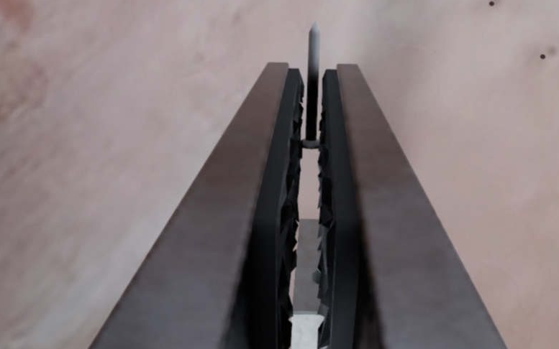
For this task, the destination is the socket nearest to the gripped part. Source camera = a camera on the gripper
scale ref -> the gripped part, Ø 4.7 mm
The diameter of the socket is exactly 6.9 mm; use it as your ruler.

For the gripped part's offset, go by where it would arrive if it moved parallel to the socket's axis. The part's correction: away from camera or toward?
Away from the camera.

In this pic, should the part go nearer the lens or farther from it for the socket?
Farther

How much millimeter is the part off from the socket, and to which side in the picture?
4.0 mm to the left
